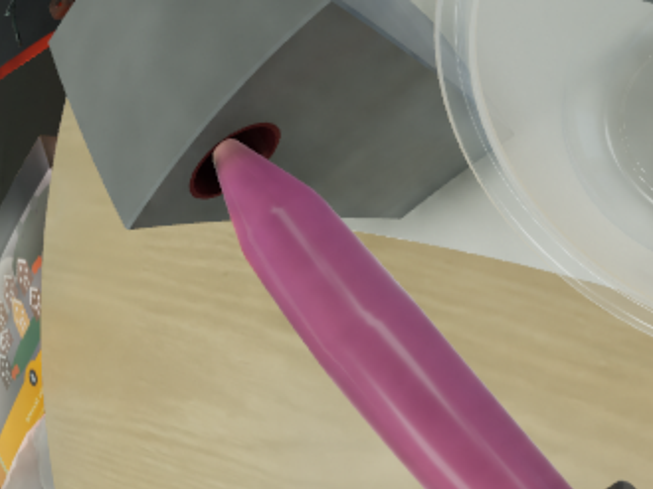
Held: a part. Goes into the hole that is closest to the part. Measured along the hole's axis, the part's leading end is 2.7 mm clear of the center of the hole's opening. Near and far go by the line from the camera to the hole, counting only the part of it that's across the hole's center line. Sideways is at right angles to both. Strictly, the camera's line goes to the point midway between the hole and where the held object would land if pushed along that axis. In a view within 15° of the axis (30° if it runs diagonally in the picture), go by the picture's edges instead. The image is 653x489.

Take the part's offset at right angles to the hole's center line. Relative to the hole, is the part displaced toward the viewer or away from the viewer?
Toward the viewer
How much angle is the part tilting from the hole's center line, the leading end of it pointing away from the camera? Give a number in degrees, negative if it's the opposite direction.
6
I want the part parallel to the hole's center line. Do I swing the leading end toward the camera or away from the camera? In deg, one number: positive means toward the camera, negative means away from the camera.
6
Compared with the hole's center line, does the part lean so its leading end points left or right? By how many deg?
left, 4 deg
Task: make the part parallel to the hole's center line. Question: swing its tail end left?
yes
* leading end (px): [222, 147]
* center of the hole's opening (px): [234, 161]
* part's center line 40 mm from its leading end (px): [444, 427]
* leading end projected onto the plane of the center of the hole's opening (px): [213, 130]
